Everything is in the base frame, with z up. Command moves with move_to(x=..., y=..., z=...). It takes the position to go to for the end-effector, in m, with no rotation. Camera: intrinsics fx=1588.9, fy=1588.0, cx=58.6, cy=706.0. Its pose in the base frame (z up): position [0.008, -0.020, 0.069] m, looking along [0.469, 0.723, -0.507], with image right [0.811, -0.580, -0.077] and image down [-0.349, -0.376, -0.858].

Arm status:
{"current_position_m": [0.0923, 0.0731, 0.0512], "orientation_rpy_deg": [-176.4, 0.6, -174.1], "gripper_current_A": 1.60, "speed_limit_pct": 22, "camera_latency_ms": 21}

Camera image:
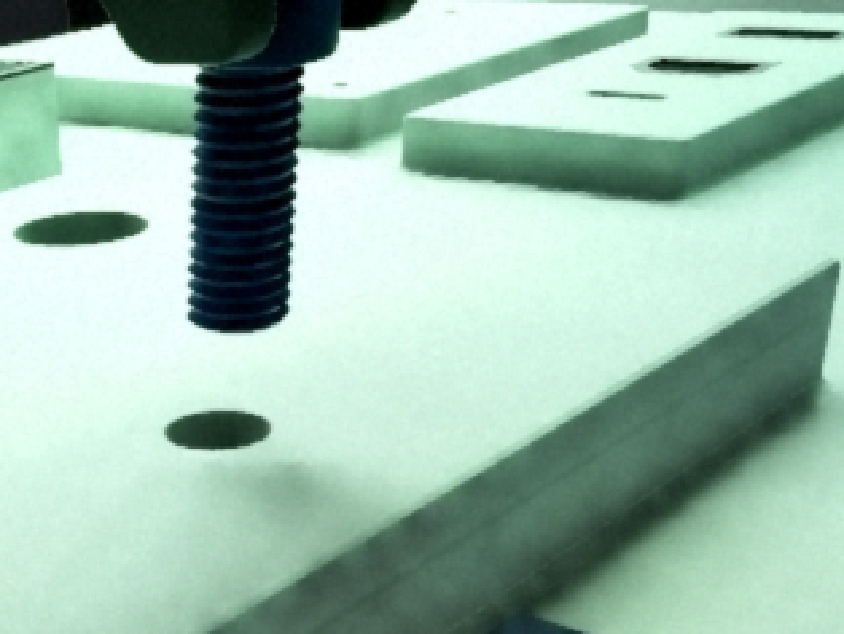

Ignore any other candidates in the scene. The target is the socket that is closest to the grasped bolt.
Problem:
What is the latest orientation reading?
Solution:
[-176.4, 0.6, -174.1]

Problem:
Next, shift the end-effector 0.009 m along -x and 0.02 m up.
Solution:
move_to(x=0.0833, y=0.0731, z=0.0712)
